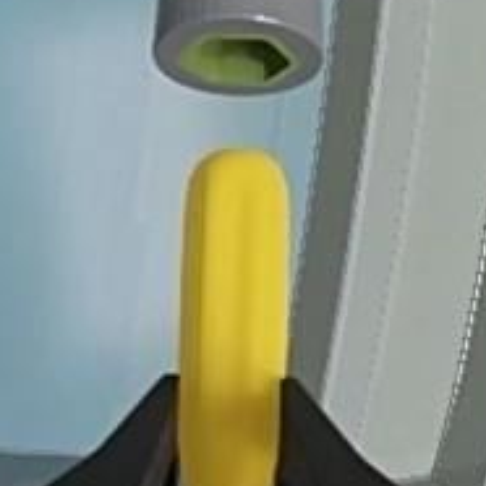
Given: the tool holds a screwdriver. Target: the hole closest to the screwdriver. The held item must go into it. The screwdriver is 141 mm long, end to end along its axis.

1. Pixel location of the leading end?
(237, 153)

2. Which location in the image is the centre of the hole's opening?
(238, 61)

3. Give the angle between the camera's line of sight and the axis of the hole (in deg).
62.6

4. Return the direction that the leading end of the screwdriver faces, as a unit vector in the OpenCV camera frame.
[0.03, -0.99, 0.15]

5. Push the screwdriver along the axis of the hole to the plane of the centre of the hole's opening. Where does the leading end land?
(240, 65)

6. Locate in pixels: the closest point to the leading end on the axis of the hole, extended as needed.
(234, 150)

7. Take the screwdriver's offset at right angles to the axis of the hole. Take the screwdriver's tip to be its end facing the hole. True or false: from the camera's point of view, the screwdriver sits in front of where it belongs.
False

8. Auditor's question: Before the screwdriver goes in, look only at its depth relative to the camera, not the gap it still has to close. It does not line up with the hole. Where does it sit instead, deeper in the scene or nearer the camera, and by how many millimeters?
Deeper in the scene, 2 mm

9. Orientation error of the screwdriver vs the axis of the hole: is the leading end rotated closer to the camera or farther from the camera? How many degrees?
1.8 degrees closer
